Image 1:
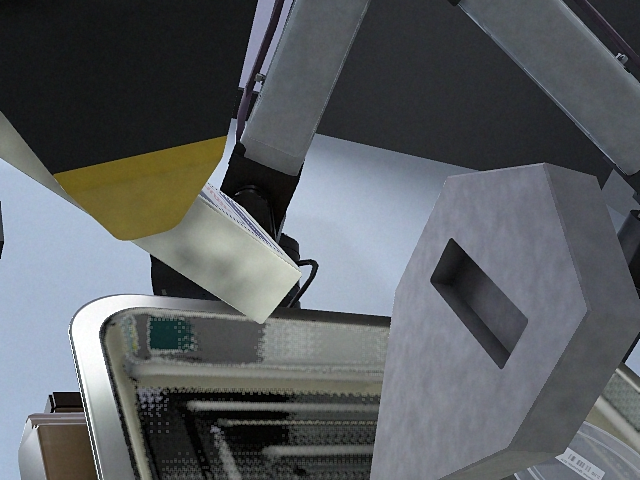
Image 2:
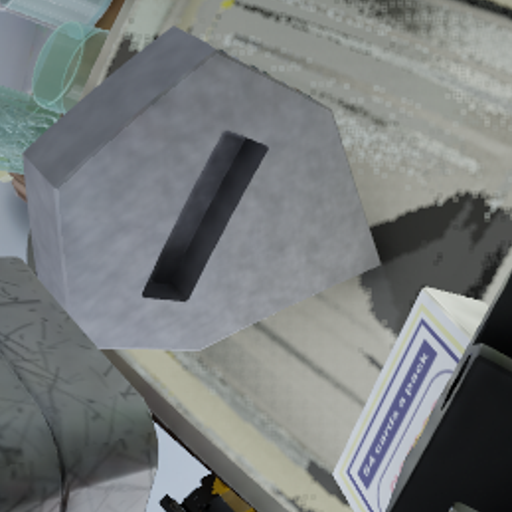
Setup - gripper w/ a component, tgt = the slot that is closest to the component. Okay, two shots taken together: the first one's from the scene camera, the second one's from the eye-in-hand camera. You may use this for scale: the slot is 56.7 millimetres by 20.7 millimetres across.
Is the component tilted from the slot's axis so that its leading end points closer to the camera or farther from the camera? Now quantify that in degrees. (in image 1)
Farther, 10.6°

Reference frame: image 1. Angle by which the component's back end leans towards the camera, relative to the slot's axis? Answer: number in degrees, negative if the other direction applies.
+10.6

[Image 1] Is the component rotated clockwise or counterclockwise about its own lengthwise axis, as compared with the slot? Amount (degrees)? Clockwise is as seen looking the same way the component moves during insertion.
Counterclockwise, 8.8°

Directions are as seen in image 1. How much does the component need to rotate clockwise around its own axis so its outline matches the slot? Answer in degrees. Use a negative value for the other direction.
+8.8

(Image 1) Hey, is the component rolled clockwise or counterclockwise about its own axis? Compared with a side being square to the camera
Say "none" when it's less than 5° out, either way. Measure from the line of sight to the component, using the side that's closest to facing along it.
Clockwise
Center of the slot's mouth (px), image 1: [474, 298]
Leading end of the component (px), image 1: [253, 262]
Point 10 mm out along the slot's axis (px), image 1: [451, 295]
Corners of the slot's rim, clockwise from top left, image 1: [450, 236], [529, 320], [501, 371], [429, 281]
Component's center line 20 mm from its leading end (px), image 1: [204, 228]
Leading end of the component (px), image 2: [403, 389]
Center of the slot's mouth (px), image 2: [203, 220]
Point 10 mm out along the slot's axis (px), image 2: [221, 236]
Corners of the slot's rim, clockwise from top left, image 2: [224, 129], [269, 146], [187, 302], [140, 297]
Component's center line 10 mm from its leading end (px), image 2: [422, 414]
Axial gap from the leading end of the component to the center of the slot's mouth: 86.2 mm
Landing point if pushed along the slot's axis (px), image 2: [203, 220]
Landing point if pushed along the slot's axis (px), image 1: [474, 298]
